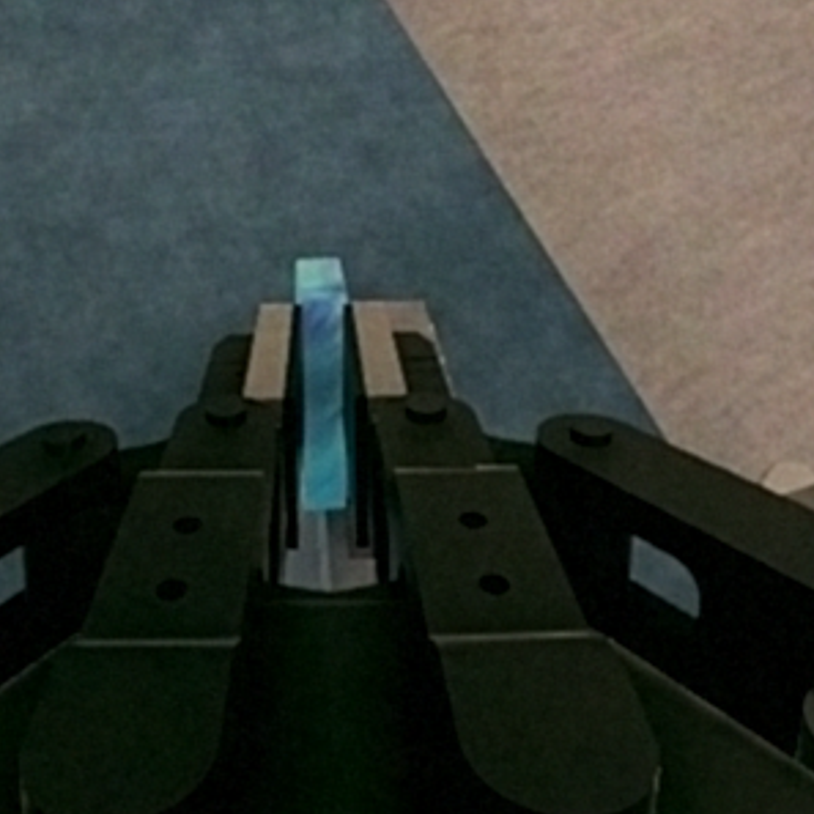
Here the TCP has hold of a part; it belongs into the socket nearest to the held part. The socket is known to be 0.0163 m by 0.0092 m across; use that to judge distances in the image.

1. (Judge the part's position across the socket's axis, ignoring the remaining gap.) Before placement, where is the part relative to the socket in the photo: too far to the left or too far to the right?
It's too far to the left.

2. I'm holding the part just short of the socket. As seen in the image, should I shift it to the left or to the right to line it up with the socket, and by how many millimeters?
To the right, 8.9 mm

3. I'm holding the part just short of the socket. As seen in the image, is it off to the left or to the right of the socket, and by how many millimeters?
To the left, 8.9 mm

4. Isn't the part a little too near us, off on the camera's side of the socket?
No

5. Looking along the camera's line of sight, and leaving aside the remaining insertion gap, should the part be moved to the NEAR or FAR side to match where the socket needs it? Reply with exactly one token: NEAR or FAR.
NEAR
